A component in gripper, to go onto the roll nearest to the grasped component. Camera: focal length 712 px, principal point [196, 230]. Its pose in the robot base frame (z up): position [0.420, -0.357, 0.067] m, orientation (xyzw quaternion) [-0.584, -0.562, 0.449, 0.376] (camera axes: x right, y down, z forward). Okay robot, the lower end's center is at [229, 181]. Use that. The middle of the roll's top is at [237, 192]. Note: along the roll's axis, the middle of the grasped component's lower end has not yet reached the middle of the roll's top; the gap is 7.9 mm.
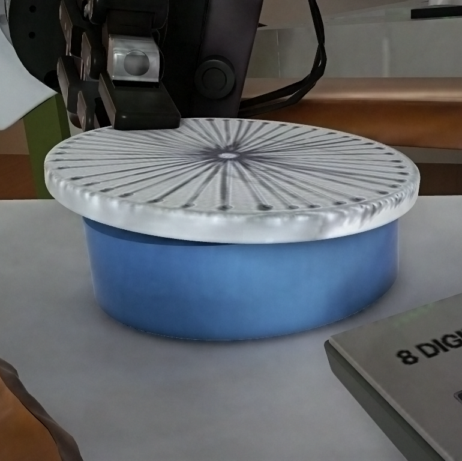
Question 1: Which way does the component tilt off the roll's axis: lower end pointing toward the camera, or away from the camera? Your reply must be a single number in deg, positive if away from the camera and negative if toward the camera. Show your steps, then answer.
Lower end at [229, 181]
10 mm back along its center line: [231, 146]
If it were straight, that would be at [226, 146]
The difference has a component of 0.3 px toward the camera
At about 0.74 px/mm, that's 0.3 / 0.74 = 0.4 mm
Its back end leans asin(0.4 / 10) = 2° that way, so its lower end points away from the camera
Final answer: +2

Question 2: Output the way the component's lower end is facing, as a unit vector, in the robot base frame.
[-0.04, -0.13, -0.99]

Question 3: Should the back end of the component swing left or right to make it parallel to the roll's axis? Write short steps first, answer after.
Lower end at [229, 181]
10 mm back along its center line: [231, 146]
If it were straight, that would be at [226, 146]
The difference has a component of 4.5 px right
At about 3.57 px/mm, that's 4.5 / 3.57 = 1.3 mm
Its back end leans asin(1.3 / 10) = 7° that way, so its lower end points left
Final answer: left

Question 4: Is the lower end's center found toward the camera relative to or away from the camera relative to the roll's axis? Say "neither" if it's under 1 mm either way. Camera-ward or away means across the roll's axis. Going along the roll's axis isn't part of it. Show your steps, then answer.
Lower end at [229, 181], roll at [237, 192]
Gap along the axis ≈ 7.9 mm
Pushed straight on, it lands at [232, 207]
Its miss has a component of 14.9 px toward the camera
Scale that way ≈ 0.93 px/mm
Offset = 14.9 / 0.93 = 16.0 mm
Final answer: toward

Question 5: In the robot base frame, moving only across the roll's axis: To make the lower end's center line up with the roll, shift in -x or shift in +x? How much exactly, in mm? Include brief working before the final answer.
Move right ≈ 2.0 mm, along [-0.01, 1.00, 0.00]
Move away from the camera ≈ 16.1 mm, along [-1.00, -0.01, 0.00]
x: 2.0 × -0.01 + 16.1 × -1.0 = -16.1 mm
Final answer: -x, 16.1 mm

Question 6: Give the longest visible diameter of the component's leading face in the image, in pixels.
368 px

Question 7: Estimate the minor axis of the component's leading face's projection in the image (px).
108 px

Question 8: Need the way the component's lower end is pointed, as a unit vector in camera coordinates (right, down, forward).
[-0.02, 0.93, 0.35]

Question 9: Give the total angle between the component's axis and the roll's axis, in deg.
8°
